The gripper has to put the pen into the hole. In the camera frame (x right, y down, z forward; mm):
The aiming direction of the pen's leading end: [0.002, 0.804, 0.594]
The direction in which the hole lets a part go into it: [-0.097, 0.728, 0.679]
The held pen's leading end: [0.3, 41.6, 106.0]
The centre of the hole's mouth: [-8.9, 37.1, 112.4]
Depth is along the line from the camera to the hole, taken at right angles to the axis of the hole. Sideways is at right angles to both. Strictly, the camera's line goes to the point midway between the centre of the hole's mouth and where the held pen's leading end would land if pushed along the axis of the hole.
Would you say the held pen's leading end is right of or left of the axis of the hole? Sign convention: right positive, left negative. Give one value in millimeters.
9.9
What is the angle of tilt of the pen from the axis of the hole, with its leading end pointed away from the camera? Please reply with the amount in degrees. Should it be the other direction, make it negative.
-6
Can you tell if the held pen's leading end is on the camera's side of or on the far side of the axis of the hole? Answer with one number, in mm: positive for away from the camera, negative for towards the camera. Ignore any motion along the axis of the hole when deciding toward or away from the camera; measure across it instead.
-6.8
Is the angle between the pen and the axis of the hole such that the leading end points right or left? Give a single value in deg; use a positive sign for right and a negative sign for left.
6
